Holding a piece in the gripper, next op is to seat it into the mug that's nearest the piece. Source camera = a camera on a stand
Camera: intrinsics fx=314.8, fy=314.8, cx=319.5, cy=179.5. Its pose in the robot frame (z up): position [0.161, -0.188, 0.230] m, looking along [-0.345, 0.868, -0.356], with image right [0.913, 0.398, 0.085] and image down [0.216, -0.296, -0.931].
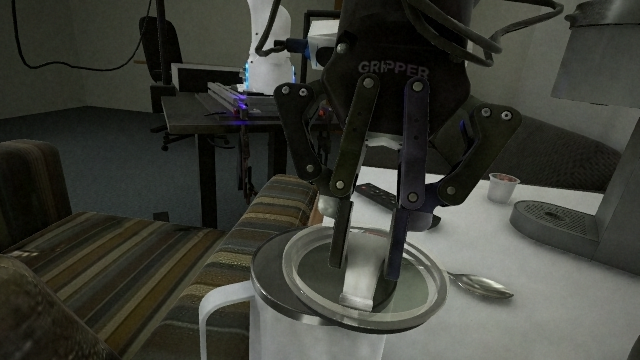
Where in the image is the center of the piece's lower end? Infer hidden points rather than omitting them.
[361, 275]
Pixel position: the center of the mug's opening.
[324, 261]
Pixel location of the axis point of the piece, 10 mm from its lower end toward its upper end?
[364, 260]
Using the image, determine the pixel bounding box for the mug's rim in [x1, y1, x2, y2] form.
[253, 226, 395, 314]
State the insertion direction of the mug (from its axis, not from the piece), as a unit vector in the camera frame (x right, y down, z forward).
[-0.09, 0.93, 0.36]
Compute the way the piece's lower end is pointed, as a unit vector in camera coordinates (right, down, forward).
[-0.09, 0.93, 0.34]
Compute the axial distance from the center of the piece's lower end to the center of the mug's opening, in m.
0.0026 m
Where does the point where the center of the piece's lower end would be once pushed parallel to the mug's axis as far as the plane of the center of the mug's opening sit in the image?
[361, 279]
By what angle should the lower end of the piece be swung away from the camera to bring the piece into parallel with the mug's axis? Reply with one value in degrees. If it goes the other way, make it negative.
+1
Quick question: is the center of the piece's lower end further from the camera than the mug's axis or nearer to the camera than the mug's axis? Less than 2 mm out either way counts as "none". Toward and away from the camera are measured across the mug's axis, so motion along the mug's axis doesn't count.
Nearer
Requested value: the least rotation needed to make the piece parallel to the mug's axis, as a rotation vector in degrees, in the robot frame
[1, 0, 0]
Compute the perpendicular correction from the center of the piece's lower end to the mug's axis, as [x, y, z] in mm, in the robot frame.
[-24.5, 4.8, 0.0]
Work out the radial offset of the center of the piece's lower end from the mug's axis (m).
0.0249 m
